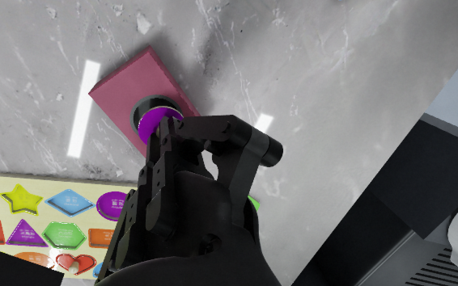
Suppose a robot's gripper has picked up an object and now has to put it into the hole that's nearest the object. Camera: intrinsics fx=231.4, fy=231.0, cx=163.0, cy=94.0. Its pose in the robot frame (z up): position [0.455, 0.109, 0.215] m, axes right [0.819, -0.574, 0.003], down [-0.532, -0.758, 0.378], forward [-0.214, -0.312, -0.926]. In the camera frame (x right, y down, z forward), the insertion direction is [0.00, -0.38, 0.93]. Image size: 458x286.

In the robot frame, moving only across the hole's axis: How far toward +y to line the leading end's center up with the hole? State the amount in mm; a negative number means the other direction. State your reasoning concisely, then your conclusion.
Move to the right ≈ -5.0 mm, along [0.80, -0.60, 0.00]
Move further from the camera ≈ -2.0 mm, along [-0.60, -0.80, 0.00]
y: -5.0 × -0.6 + -2.0 × -0.8 = 4.6 mm
So: +4.6

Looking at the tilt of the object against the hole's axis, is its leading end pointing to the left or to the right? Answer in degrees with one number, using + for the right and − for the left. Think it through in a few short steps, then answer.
Leading end at [162, 127]
10 mm back along its center line: [162, 133]
If it were straight, that would be at [161, 133]
The difference has a component of 0.8 px to the right
At about 1.19 px/mm, that's 0.8 / 1.19 = 0.7 mm
Its back end leans asin(0.7 / 10) = 4° that way, so its leading end points to the left
So: -4

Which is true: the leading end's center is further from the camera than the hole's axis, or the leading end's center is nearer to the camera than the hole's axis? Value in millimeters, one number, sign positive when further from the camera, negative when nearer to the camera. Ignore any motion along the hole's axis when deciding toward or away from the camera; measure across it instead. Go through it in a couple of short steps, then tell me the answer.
Leading end at [162, 127], hole at [156, 119]
Gap along the axis ≈ 10.4 mm
Pushed straight in, it lands at [162, 121]
Its miss has a component of 1.9 px further from the camera
Scale that way ≈ 0.96 px/mm
Offset = 1.9 / 0.96 = 2.0 mm
So: +2.0

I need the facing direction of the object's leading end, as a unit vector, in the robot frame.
[-0.04, 0.05, -1.00]

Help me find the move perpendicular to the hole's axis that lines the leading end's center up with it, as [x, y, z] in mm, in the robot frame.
[-2.9, 4.6, 0.0]

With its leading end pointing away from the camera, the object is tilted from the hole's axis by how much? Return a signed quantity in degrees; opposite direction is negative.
-1

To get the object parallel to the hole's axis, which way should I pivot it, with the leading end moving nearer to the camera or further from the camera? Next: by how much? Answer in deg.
further, 1 deg

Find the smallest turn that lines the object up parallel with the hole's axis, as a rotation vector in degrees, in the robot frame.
[-3, -3, 0]

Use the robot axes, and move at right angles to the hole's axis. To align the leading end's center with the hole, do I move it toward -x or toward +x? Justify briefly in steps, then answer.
Move to the right ≈ -5.0 mm, along [0.80, -0.60, 0.00]
Move further from the camera ≈ -2.0 mm, along [-0.60, -0.80, 0.00]
x: -5.0 × 0.8 + -2.0 × -0.6 = -2.8 mm
So: -x
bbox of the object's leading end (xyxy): [138, 105, 185, 147]
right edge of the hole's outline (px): [180, 120]
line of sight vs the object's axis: 31 deg
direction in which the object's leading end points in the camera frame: [-0.07, -0.39, 0.92]
